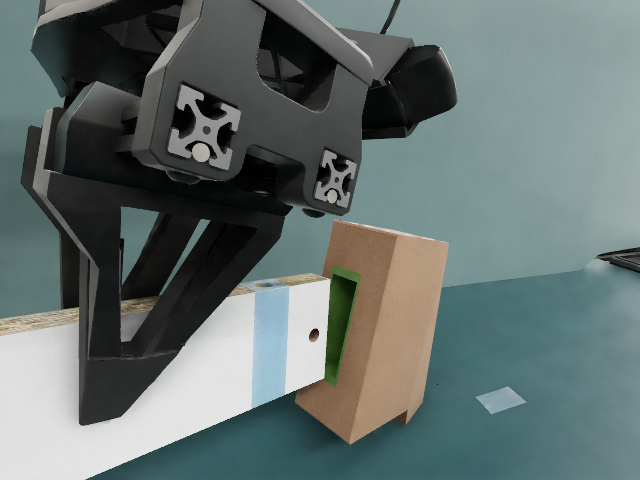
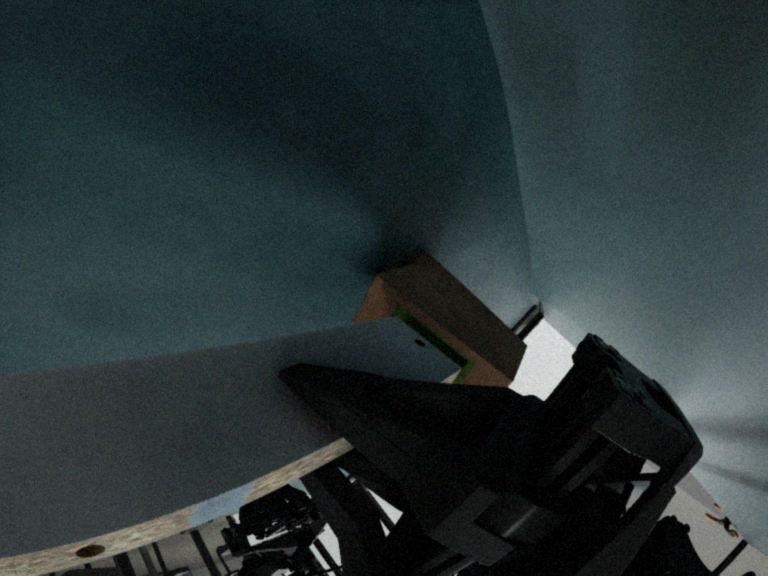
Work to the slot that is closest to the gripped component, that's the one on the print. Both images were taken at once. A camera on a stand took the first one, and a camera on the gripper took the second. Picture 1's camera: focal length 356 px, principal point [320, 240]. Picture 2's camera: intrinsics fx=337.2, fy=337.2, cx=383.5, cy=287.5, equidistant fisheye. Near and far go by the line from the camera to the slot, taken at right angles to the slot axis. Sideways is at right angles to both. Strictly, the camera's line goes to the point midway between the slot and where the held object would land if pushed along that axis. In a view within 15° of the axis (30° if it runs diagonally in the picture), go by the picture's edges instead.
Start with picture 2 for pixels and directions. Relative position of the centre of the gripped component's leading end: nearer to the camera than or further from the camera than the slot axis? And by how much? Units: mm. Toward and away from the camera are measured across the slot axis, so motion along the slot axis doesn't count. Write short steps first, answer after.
Picture 2: leading end at [422, 351], slot at [428, 344]
Picture 1: leading end at [317, 324], slot at [334, 325]
Let g be the gap along the axis, d the offset away from picture 2's camera, and s the offset downward in picture 2
s ≈ 0.8 mm
In picture 2 it looks 5.6 mm out along the axis: 0.52 g + 0.86 d = 5.6
In picture 1 it looks 8.8 mm out along the axis: 0.64 g - 0.57 d - 0.52 s = 8.8
Solving: g = 13.1 mm, d = -1.4 mm
So: 1.4 mm nearer
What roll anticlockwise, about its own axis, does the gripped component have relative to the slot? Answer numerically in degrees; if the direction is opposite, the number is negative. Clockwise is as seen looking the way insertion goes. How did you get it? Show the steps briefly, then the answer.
Across its leading end, its midline runs from [391, 326] to [455, 378]
Matched to the slot, that would run from [392, 323] to [453, 380]
So it's rolled about 4° anticlockwise
So: 4
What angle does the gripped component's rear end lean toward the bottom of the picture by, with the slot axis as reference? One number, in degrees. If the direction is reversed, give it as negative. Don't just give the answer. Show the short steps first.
Leading end at [422, 351]
50 mm back along its center line: [372, 370]
If it were straight, that would be at [378, 386]
The difference has a component of 16.4 px toward the top of the picture
At about 2.06 px/mm, that's 16.4 / 2.06 = 8.0 mm
Its rear end leans asin(8.0 / 50) = 9° that way, so its leading end points toward the bottom of the picture
So: -9
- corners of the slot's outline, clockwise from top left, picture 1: [333, 273], [357, 282], [335, 378], [313, 364]
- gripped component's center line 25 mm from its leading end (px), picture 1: [278, 335]
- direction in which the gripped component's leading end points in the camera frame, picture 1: [0.74, -0.05, 0.67]
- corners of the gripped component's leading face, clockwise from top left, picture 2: [396, 316], [462, 368], [448, 387], [386, 335]
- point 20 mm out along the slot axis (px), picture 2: [414, 355]
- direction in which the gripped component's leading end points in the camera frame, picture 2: [0.58, -0.03, 0.82]
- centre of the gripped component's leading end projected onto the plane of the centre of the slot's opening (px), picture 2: [430, 344]
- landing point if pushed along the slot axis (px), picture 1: [333, 322]
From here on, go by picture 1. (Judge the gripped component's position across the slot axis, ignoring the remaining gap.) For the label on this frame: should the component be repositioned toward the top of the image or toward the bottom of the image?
Bottom
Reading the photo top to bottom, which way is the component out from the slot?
Toward the top
